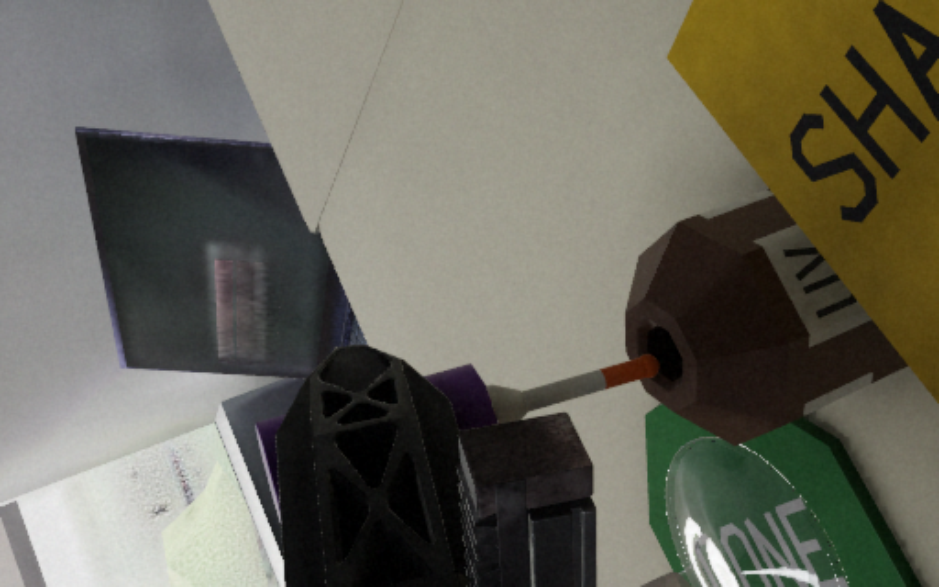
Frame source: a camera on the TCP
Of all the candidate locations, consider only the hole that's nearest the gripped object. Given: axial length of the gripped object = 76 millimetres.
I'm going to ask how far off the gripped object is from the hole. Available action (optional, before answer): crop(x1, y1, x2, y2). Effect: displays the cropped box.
crop(550, 250, 780, 480)
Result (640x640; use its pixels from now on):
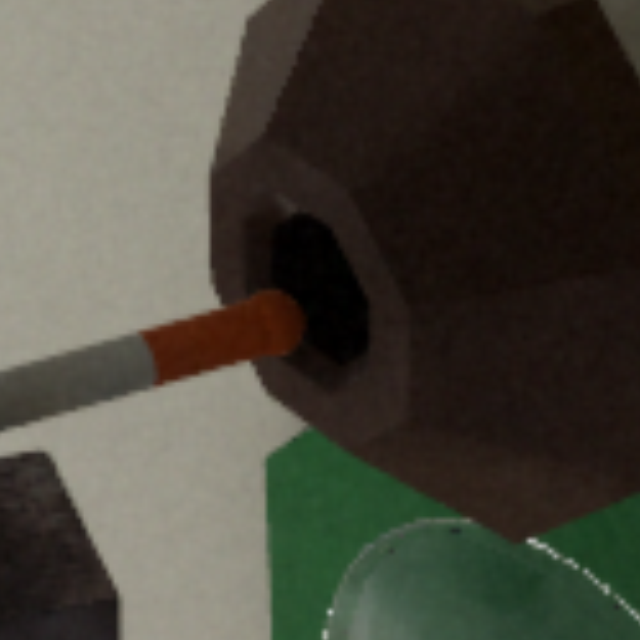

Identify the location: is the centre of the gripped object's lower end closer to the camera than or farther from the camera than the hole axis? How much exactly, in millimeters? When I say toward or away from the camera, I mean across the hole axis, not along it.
Closer, 3 mm

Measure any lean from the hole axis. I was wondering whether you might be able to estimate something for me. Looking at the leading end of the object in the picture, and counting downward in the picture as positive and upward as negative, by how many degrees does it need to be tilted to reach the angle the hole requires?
-6°

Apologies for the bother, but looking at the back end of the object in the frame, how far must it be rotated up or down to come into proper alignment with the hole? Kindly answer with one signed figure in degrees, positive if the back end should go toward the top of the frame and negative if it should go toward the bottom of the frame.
-6°

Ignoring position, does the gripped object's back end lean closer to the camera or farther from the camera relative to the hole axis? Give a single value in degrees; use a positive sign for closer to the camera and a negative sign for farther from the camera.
-8

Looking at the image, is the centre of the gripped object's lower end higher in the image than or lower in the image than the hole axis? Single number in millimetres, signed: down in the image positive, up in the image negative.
+1

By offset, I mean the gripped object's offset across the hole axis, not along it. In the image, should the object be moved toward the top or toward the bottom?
Top

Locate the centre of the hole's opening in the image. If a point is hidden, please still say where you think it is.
(304,294)

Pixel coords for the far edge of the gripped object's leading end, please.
(290,320)

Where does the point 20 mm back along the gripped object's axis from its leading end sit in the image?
(35,391)

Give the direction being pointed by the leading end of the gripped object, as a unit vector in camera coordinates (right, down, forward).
[0.94, -0.24, 0.25]

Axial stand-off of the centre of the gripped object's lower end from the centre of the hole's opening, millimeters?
3 mm

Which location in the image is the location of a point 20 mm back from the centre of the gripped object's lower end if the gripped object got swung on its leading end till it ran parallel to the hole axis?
(60,416)

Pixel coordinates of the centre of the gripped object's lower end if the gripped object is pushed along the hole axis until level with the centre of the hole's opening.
(333,301)
